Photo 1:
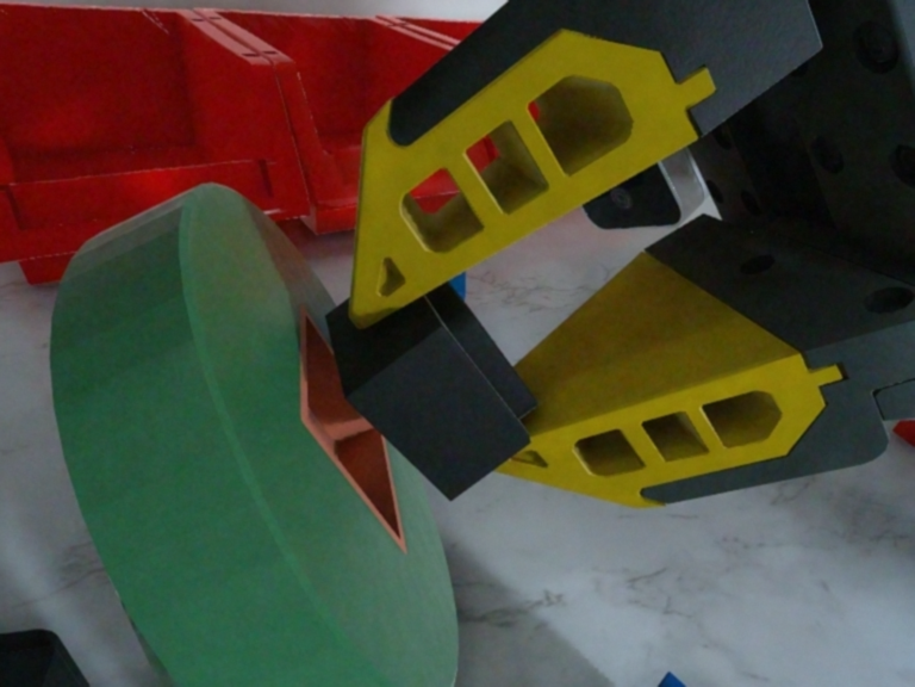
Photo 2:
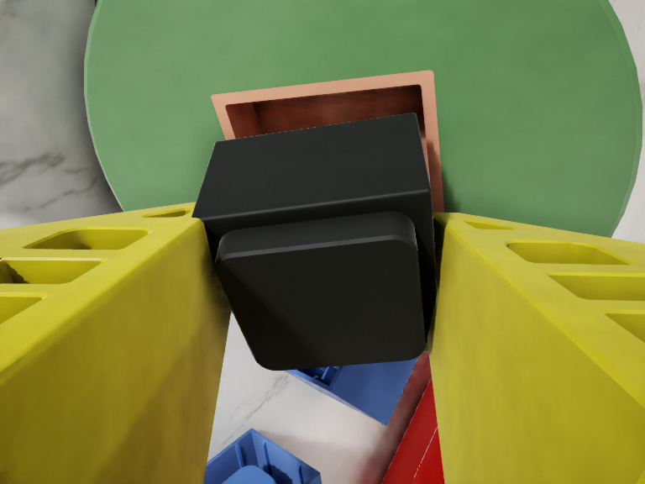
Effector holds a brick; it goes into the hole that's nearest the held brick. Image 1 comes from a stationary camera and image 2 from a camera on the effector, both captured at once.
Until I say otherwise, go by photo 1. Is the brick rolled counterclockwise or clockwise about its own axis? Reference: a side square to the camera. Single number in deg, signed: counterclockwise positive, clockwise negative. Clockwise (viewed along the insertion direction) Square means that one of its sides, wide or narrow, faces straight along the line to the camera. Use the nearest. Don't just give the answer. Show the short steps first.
Across its leading end, its midline runs from x=332, y=351 to x=429, y=450
Square to the camera, that would run from x=336, y=339 to x=433, y=470
So it's rolled about 33° counterclockwise
=> 33

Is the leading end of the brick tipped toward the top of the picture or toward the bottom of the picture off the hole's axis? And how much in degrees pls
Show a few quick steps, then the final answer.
Leading end at x=384, y=404
20 mm back along its center line: x=468, y=342
If it were straight, that would be at x=478, y=360
The difference has a component of 20.4 px toward the top of the picture
At about 5.21 px/mm, that's 20.4 / 5.21 = 3.9 mm
Its tail end leans asin(3.9 / 20) = 11° that way, so its leading end points toward the bottom of the picture
=> 11° down

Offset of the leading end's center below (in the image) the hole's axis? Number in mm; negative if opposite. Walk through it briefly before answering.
Leading end at x=384, y=404, hole at x=351, y=423
Gap along the axis ≈ 7.4 mm
Pushed straight in, it lands at x=350, y=421
Its miss has a component of 2.1 px toward the top of the picture
Scale that way ≈ 5.19 px/mm
Offset = 2.1 / 5.19 = 0.4 mm
=> -0.4

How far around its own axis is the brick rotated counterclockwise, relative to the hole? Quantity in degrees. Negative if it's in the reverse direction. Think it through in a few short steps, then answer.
Across its leading end, its midline runs from x=332, y=351 to x=429, y=450
Matched to the hole, that would run from x=332, y=352 to x=428, y=449
So it's rolled about 2° clockwise
=> -2

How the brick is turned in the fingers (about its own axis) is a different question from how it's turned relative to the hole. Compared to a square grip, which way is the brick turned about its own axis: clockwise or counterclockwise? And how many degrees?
10° counterclockwise

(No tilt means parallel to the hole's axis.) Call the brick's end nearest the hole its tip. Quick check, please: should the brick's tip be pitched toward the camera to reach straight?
Yes

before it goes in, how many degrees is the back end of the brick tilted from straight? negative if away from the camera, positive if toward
+2°

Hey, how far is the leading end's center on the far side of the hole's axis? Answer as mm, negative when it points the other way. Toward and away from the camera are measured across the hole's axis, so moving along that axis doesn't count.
-0.1

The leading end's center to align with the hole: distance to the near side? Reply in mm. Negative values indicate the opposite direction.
-0.1
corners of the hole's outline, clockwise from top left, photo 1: x=305, y=313, x=379, y=424, x=401, y=541, x=307, y=420
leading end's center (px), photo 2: x=329, y=205
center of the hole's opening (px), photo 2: x=336, y=181
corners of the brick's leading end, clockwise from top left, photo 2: x=214, y=141, x=416, y=111, x=426, y=259, x=264, y=276
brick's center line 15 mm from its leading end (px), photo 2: x=328, y=268
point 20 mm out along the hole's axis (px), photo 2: x=310, y=252
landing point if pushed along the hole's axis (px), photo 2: x=338, y=182
